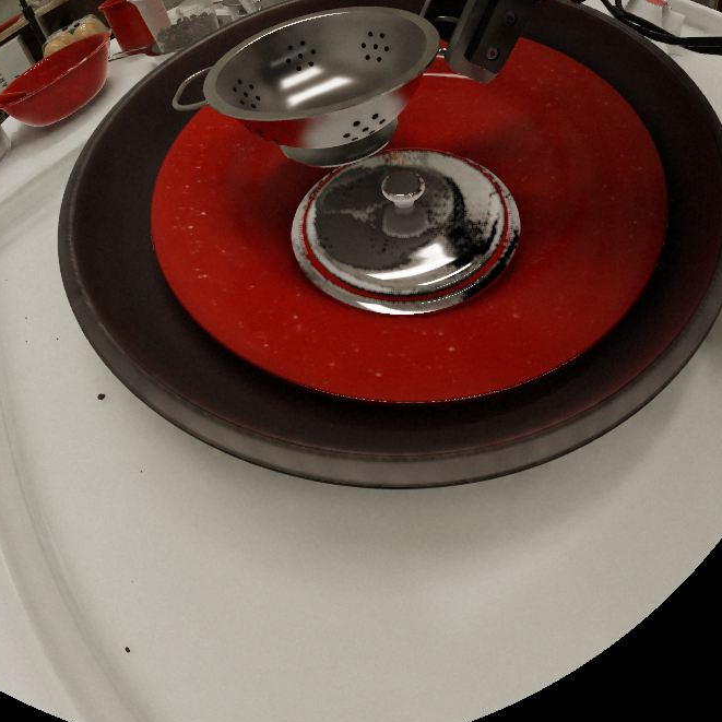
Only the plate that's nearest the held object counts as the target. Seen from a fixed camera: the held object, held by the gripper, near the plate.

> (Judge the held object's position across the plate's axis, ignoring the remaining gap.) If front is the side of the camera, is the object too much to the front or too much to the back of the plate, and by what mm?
Too much to the front, 5.9 mm.
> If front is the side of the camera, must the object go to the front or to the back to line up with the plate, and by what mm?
To the back, 5.9 mm.
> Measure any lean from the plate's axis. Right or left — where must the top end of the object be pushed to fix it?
It must be pushed to the right.
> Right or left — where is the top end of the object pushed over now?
It is pushed over to the left.
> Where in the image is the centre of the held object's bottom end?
[337, 127]
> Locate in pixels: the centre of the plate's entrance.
[405, 122]
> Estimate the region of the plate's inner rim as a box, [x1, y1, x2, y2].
[159, 26, 661, 389]
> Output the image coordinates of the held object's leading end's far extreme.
[336, 97]
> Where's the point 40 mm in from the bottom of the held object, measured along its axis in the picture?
[316, 50]
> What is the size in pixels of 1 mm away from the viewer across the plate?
1.2
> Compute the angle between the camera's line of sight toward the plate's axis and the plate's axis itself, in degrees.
55°
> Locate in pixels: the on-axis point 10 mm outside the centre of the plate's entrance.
[404, 105]
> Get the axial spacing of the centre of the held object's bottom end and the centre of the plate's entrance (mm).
6.7 mm
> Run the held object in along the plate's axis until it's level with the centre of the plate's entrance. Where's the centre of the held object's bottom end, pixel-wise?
[340, 138]
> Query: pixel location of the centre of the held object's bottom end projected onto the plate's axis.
[404, 111]
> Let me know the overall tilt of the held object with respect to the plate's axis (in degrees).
2°
